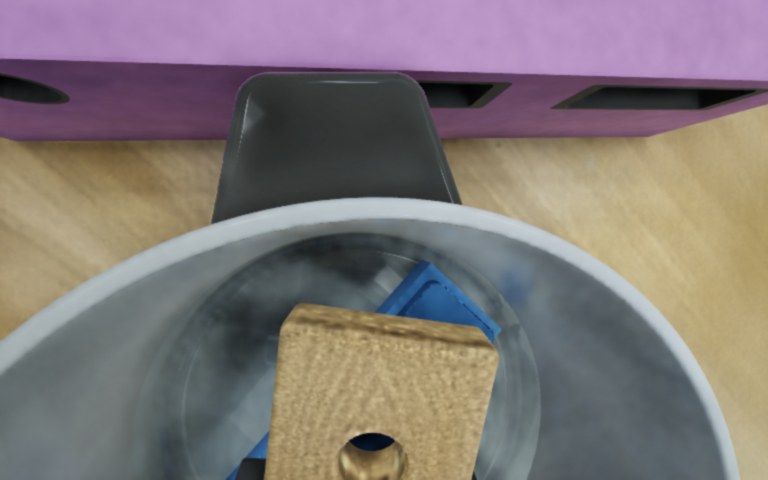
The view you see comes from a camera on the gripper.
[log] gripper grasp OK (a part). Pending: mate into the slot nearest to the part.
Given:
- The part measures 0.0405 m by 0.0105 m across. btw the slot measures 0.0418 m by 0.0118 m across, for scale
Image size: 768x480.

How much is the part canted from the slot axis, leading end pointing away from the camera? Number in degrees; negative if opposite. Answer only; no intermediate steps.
-5

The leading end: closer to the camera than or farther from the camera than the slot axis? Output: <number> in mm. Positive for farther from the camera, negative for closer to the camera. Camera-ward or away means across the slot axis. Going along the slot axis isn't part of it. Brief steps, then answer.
Leading end at (391, 324), slot at (388, 95)
Gap along the axis ≈ 46.5 mm
Pushed straight in, it lands at (380, 79)
Its miss has a component of 16.0 px closer to the camera
Scale that way ≈ 2.21 px/mm
Offset = 16.0 / 2.21 = 7.2 mm
So: -7.2

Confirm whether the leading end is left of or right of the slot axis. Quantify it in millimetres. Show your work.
Leading end at (391, 324), slot at (388, 95)
Gap along the axis ≈ 46.5 mm
Pushed straight in, it lands at (380, 79)
Its miss has a component of 7.5 px left
Scale that way ≈ 5.05 px/mm
Offset = 7.5 / 5.05 = 1.5 mm
So: Left, 1.5 mm

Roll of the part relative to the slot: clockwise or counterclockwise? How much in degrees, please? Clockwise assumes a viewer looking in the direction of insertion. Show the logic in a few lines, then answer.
Across its leading end, its midline runs from (288, 310) to (491, 337)
Matched to the slot, that would run from (285, 315) to (486, 331)
So it's rolled about 7° counterclockwise
So: Counterclockwise, 7°

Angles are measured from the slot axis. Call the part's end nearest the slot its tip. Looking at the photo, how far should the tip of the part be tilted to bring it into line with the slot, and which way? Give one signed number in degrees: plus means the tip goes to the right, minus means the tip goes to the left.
-12°
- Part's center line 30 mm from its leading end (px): (369, 456)
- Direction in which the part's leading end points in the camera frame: [0.15, -0.98, -0.15]
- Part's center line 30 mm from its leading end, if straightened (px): (398, 468)
